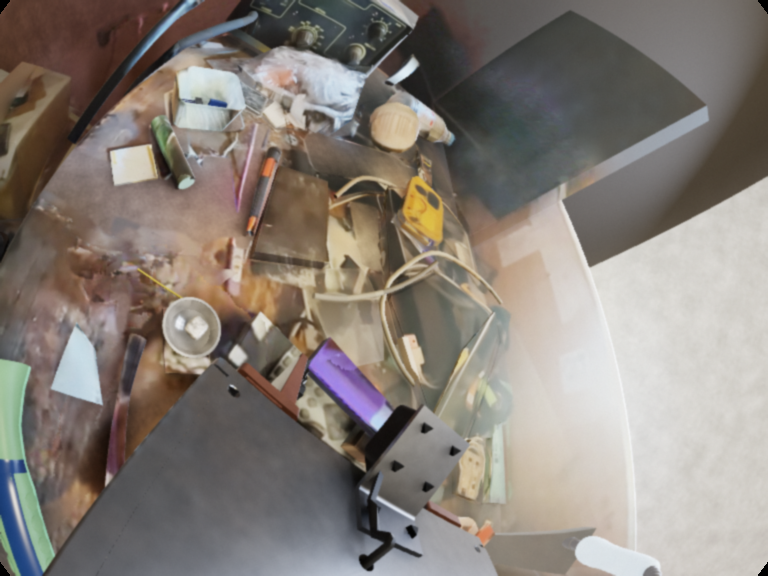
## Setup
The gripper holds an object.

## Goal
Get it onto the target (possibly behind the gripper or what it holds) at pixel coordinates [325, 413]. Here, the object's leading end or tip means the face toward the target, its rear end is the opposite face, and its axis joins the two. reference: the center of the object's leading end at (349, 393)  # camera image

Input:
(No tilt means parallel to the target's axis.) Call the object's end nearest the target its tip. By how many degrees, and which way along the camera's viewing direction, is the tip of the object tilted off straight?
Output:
5° away from the camera
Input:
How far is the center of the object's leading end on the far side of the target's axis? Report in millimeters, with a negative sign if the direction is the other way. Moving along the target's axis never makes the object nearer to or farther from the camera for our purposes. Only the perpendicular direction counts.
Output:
4
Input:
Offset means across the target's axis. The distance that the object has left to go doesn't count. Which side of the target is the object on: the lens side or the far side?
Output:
the far side
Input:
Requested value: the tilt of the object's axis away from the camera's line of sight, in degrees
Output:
33
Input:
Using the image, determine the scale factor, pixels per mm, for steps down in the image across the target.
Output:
1.5
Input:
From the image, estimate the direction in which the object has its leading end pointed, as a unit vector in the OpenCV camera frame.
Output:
[-0.62, 0.37, 0.69]
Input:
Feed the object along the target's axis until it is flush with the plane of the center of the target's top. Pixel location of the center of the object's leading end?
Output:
(327, 397)
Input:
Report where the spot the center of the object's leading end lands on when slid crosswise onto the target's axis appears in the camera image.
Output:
(347, 410)
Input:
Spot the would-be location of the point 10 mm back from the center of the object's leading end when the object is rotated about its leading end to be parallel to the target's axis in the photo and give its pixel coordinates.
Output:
(359, 390)
